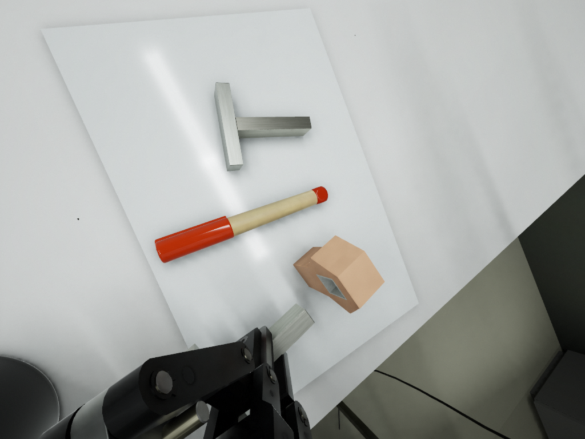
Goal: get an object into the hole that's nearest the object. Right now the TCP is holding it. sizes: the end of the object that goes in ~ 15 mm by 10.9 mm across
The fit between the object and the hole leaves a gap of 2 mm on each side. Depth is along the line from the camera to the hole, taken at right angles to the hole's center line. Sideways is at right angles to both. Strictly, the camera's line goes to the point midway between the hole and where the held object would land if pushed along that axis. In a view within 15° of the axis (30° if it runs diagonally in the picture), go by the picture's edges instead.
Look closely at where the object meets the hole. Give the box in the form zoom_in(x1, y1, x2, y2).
zoom_in(230, 240, 360, 370)
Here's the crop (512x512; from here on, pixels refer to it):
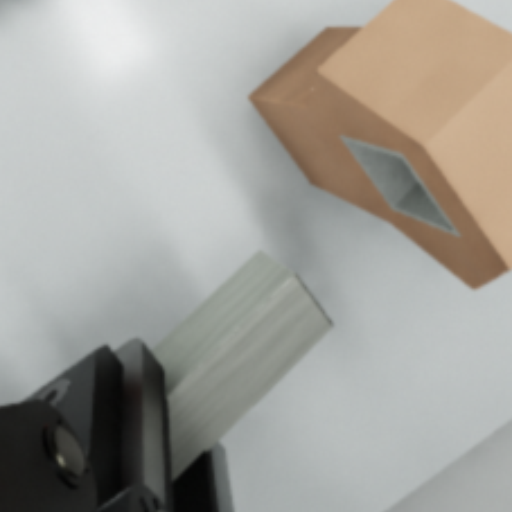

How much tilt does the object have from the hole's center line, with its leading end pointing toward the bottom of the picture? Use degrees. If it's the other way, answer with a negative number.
1

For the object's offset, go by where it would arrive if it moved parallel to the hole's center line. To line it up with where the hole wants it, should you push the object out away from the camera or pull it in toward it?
Pull in

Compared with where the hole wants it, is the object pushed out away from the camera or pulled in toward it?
Pushed out

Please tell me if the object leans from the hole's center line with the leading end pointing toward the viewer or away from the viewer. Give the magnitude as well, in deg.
0 deg

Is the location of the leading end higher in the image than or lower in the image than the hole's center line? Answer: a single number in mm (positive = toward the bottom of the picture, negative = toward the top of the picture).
0.4

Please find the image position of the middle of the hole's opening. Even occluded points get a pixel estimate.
x=396, y=183

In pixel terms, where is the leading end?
x=296, y=285

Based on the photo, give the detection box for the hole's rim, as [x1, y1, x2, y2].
[346, 140, 452, 230]

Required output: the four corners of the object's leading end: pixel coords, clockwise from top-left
x=260, y=248, x=296, y=272, x=335, y=325, x=296, y=296

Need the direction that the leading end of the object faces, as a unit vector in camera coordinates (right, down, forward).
[0.75, -0.58, 0.32]

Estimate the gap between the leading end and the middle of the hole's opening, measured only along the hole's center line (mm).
22.6 mm

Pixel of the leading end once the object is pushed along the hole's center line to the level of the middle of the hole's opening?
x=393, y=190
